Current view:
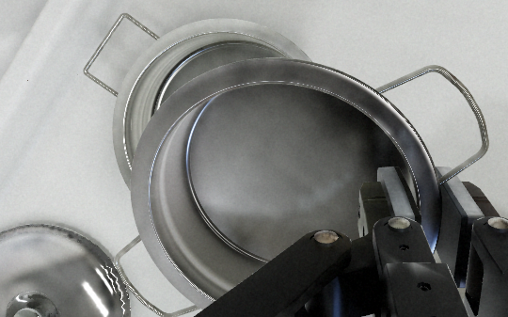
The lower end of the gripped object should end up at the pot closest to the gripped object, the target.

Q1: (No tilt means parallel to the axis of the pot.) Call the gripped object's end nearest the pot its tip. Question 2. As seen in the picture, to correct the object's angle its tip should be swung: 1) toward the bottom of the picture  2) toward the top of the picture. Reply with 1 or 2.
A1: 1
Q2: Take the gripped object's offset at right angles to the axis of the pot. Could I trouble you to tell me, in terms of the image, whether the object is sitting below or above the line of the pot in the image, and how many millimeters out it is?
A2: Below, 11.3 mm
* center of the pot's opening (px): [223, 135]
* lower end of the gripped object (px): [293, 174]
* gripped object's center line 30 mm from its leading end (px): [279, 214]
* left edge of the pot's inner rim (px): [124, 134]
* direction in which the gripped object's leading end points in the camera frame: [0.14, -0.37, 0.92]
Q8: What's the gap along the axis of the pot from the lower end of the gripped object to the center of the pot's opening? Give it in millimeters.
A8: Can't tell exactly when looking along the axis: roughly 20 to 43 mm. A look from the side would help.
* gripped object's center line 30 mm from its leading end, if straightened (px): [286, 191]
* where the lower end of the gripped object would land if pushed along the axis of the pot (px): [297, 162]
